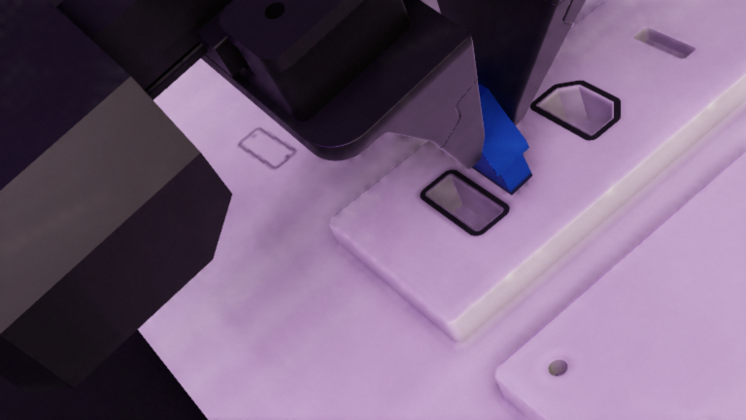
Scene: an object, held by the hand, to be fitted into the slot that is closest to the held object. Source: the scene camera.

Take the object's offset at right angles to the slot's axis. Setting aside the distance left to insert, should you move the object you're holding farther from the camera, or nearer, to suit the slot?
Nearer

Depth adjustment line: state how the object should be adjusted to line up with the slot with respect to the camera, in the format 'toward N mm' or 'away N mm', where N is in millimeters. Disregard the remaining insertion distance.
toward 3 mm

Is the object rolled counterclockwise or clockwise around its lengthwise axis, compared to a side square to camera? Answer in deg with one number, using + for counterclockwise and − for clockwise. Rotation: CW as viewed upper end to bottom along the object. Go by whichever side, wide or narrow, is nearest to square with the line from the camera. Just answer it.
22

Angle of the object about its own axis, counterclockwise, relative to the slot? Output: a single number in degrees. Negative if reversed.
0

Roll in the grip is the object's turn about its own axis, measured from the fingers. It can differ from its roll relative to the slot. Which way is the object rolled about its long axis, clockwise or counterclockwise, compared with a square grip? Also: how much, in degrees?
Clockwise, 1°

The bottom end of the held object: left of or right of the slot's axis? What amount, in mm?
Right, 10 mm

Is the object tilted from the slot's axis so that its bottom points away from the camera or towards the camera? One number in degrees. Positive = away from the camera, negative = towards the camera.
4

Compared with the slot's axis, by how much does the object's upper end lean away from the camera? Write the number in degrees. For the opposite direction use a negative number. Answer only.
-4

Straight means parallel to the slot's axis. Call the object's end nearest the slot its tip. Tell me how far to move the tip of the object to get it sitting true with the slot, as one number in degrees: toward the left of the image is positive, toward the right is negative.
4°
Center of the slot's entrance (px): [463, 201]
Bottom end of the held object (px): [496, 167]
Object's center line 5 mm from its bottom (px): [489, 154]
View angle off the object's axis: 43°
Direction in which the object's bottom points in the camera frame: [0.39, 0.58, 0.71]
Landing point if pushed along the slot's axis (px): [499, 176]
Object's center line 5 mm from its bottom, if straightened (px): [490, 152]
